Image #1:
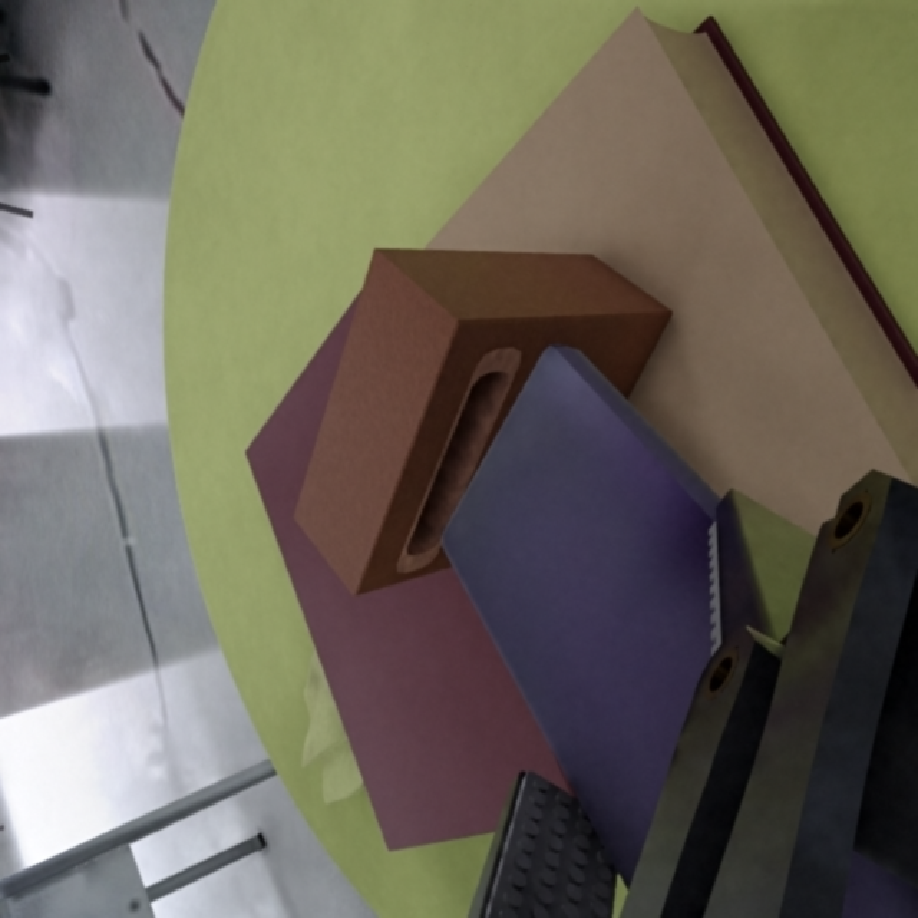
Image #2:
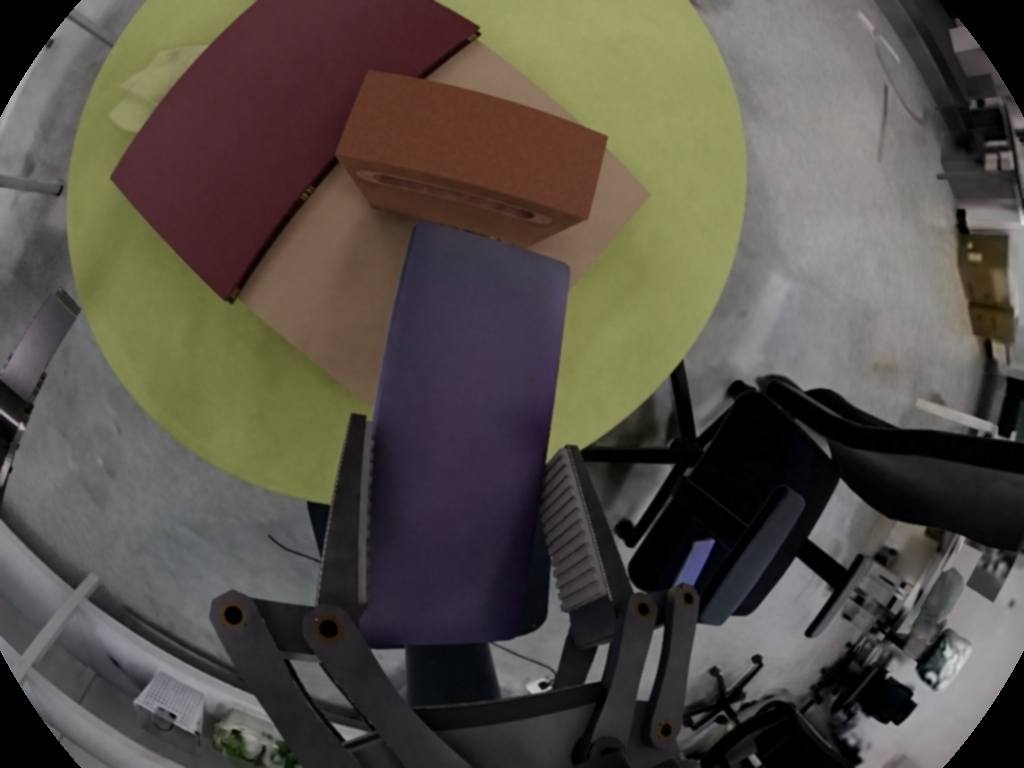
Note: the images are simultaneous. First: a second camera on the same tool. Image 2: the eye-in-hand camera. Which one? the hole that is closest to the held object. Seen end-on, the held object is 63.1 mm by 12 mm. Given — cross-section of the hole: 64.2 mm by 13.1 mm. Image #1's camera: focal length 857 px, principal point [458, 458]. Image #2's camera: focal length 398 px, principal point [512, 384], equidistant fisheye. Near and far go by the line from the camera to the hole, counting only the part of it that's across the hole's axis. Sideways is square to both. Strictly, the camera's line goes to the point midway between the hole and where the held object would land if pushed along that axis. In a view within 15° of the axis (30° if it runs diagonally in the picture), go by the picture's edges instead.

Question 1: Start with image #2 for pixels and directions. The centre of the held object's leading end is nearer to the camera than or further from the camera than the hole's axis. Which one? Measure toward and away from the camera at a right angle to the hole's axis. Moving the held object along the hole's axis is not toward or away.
Nearer
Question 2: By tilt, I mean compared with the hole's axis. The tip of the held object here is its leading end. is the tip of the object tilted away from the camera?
yes
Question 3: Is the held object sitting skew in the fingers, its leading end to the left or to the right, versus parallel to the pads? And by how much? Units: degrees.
0°
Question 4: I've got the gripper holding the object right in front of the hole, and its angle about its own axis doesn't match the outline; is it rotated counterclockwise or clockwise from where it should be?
It's rotated 9° clockwise from where it should be.
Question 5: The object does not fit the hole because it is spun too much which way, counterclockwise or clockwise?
clockwise
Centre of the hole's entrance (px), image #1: [455, 469]
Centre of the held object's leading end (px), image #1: [503, 446]
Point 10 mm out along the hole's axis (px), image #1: [477, 491]
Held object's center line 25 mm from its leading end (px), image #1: [548, 509]
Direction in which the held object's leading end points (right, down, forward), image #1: [-0.37, -0.59, 0.72]
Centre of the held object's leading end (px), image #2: [495, 243]
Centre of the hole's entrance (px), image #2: [454, 195]
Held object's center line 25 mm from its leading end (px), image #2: [484, 305]
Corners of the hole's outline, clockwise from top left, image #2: [371, 172], [537, 214], [529, 220], [376, 182]
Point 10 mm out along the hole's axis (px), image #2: [447, 219]
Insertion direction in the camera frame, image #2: [0.25, -0.95, -0.16]
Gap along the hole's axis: 15.0 mm
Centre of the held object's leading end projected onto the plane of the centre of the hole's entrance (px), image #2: [505, 206]
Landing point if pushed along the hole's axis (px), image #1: [468, 412]
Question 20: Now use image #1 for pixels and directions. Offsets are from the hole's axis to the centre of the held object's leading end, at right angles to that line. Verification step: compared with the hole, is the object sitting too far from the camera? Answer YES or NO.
NO
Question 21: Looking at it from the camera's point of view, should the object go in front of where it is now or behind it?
behind
